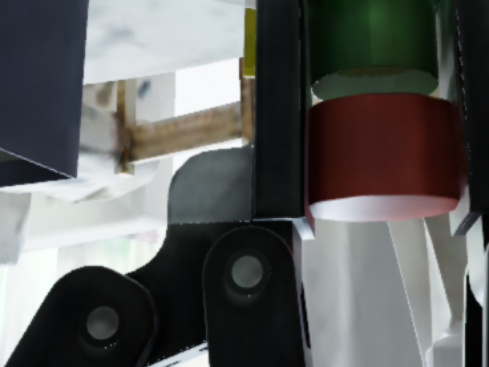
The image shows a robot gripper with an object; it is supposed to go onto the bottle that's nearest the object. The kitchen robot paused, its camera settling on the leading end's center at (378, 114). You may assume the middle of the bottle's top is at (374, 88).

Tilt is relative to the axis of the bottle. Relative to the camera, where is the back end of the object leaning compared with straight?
Away from the camera
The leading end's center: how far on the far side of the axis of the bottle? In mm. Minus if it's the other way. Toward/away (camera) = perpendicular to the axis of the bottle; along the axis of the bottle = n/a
-3.8
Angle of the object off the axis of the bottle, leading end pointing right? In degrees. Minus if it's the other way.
0
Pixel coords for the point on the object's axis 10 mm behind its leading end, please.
(381, 179)
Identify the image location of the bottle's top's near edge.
(373, 65)
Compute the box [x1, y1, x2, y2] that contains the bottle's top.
[310, 65, 439, 108]
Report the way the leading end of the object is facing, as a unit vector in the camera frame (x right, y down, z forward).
[-0.03, -0.94, 0.35]
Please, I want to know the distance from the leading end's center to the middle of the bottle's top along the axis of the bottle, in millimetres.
5.4 mm
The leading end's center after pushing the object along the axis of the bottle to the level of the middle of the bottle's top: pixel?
(376, 80)
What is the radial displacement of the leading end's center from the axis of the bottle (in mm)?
3.8 mm
